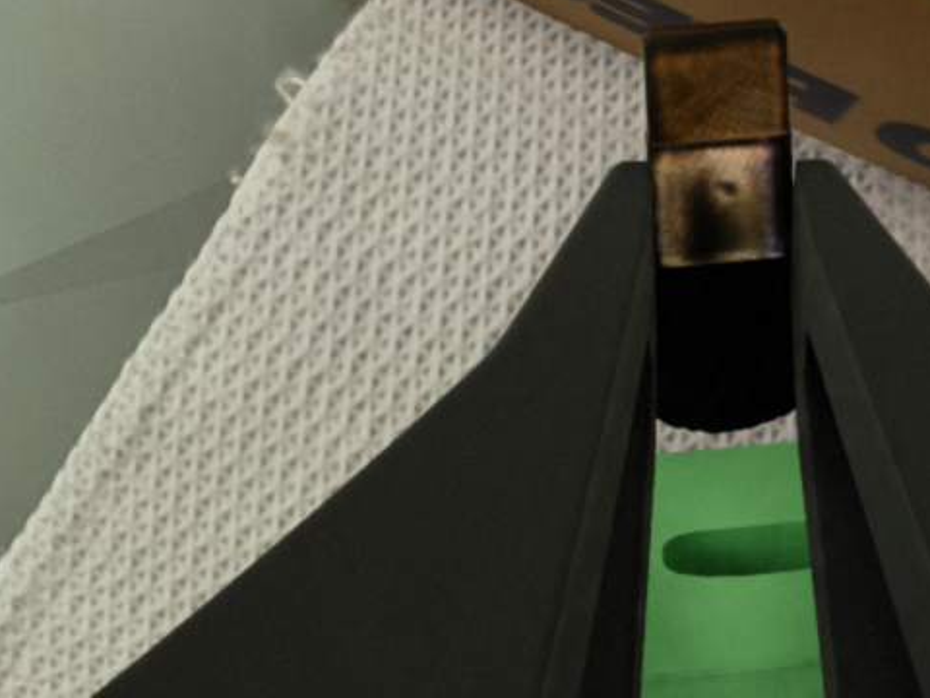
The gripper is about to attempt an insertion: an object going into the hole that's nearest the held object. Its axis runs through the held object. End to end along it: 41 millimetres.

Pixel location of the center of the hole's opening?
(765, 548)
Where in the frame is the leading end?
(730, 421)
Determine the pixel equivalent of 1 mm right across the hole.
9.0
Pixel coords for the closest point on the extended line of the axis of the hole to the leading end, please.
(767, 369)
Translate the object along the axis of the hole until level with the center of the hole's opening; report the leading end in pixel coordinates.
(731, 603)
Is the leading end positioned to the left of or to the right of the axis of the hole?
Left
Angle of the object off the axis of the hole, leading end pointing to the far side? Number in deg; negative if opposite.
0
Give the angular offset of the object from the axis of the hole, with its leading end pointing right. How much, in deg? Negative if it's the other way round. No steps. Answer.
1
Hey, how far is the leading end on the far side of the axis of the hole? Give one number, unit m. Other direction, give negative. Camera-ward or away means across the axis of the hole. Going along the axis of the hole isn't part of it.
-0.0089
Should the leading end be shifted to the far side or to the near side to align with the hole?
Far side
